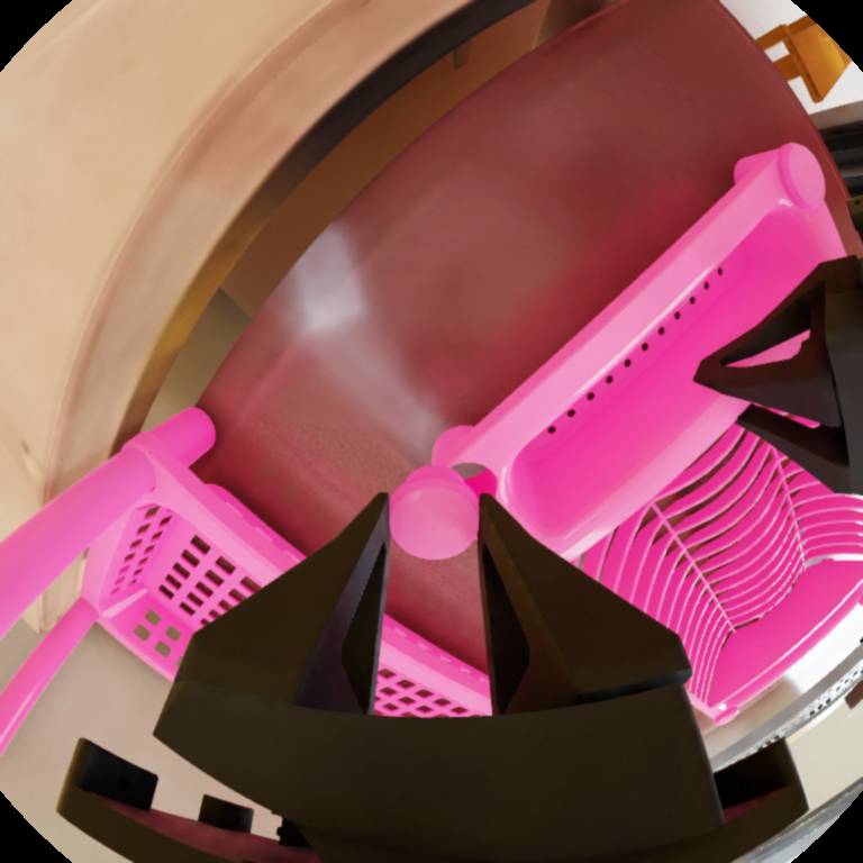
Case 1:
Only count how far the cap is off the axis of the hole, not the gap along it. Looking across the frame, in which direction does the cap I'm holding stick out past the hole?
To the left.
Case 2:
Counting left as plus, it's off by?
11.7 mm
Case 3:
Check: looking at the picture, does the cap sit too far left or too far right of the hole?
Too far left
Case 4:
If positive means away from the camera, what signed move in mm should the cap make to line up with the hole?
+3.9 mm
